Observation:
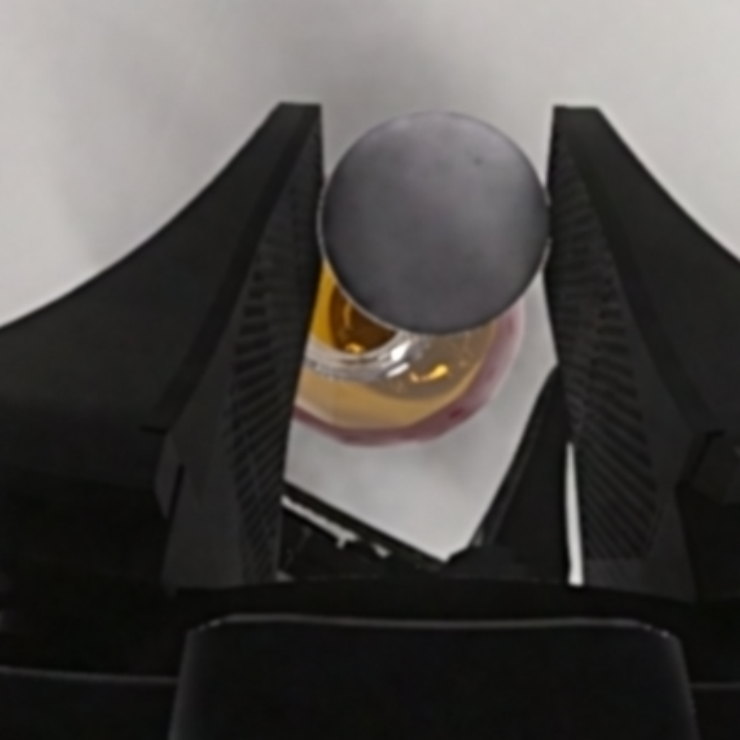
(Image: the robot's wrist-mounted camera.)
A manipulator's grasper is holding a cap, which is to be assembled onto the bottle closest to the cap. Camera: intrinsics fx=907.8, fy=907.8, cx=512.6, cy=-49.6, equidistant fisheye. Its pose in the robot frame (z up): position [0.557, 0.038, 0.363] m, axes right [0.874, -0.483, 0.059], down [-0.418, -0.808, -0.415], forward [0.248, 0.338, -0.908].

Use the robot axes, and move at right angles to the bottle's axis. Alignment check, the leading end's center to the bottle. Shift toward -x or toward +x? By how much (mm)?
-x, 16.7 mm

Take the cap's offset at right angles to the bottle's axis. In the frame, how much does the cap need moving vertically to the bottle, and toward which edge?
7.9 mm, toward the bottom edge

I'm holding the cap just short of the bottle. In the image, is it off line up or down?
up

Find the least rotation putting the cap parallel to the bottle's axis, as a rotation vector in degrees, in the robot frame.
[0, 0, 0]

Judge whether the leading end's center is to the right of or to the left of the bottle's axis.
right

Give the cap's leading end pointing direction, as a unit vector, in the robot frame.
[0.01, 0.00, -1.00]

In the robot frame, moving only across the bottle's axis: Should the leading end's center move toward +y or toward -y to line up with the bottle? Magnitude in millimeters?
+y, 0.2 mm

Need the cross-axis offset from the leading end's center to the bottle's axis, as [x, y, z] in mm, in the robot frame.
[-16.7, 0.2, 0.0]

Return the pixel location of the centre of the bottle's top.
[343, 287]

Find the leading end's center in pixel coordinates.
[436, 231]

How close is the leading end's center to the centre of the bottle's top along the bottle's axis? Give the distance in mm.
Can't tell exactly when looking along the axis: roughly 6 to 21 mm. A side view would help.

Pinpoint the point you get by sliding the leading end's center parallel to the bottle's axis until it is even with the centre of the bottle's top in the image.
[438, 241]

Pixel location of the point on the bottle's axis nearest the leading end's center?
[331, 282]

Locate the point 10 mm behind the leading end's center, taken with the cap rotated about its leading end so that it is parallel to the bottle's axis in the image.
[435, 222]
